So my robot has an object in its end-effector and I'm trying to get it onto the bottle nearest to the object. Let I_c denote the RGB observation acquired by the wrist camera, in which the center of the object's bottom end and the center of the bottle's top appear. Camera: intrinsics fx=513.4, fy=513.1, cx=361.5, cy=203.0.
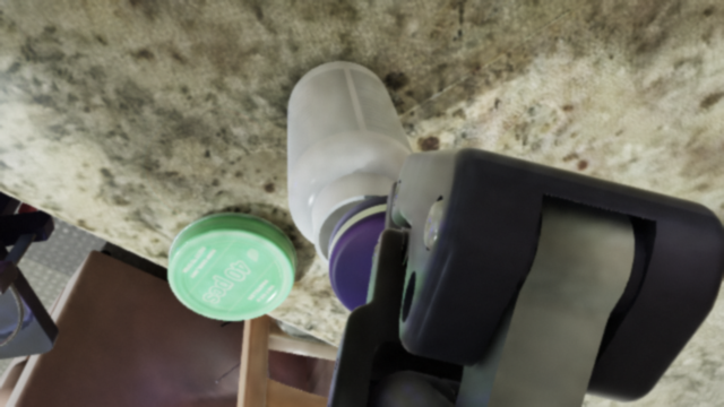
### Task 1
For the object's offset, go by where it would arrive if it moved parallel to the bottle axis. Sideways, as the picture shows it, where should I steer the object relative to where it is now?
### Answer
Further left

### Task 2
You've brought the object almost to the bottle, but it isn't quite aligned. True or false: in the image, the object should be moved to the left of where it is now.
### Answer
True

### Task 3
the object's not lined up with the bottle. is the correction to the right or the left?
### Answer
to the left

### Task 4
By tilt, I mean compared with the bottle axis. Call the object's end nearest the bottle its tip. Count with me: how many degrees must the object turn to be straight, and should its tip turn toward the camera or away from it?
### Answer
8 degrees, toward the camera.

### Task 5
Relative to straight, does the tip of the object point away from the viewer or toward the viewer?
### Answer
away

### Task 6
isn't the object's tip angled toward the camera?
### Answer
no

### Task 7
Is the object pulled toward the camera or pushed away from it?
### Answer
pushed

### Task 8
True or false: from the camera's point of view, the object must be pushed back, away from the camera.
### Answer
False

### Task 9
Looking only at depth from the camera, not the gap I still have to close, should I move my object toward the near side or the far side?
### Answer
Toward the near side.

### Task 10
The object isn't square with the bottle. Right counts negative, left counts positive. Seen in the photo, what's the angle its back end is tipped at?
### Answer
2°

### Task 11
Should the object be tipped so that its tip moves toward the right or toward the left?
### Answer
Its tip should move toward the left.
